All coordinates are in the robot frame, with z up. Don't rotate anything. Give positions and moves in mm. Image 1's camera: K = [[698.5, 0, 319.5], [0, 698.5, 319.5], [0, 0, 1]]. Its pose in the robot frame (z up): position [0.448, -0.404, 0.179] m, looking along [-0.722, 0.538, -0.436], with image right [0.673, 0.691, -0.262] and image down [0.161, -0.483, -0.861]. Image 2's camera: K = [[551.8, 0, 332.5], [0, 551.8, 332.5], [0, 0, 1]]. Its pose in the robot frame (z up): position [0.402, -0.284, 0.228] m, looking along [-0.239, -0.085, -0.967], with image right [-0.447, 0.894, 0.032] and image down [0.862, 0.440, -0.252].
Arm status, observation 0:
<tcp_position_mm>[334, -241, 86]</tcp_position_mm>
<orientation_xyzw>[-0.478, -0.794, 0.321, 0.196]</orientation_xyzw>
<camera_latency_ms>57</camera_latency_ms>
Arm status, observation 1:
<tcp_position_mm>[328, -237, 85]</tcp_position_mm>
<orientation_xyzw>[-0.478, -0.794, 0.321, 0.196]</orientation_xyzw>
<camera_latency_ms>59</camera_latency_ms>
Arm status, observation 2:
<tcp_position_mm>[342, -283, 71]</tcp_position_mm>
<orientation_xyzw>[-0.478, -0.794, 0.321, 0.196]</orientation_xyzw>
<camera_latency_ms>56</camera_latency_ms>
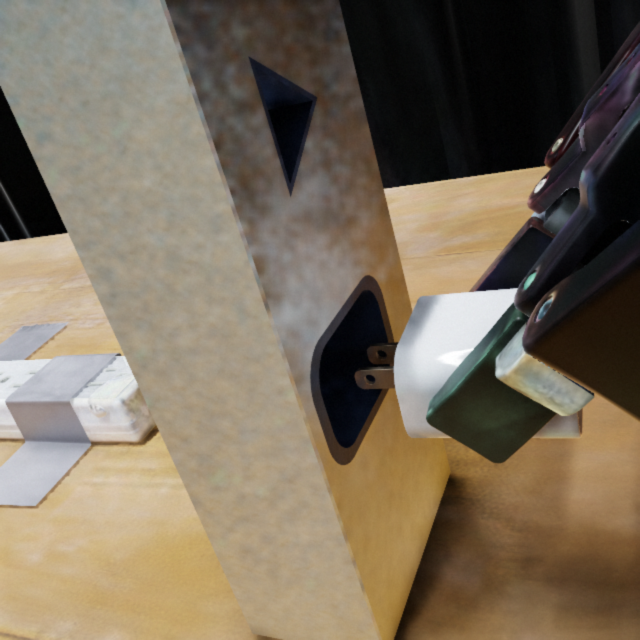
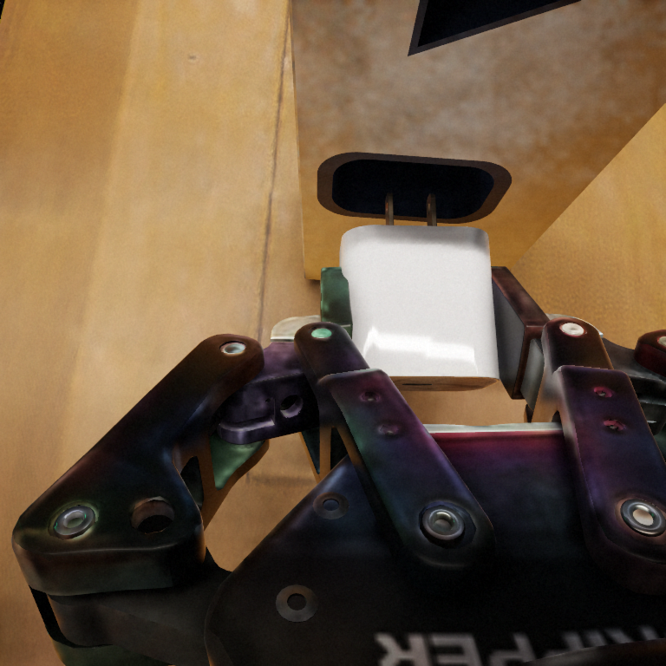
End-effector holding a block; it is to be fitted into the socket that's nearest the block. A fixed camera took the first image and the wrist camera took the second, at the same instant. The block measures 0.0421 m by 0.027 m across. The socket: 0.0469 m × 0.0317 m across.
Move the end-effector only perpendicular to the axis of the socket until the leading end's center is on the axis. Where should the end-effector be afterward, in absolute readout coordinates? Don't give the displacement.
[342, -283, 71]
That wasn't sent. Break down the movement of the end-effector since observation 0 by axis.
[8, -42, -15]
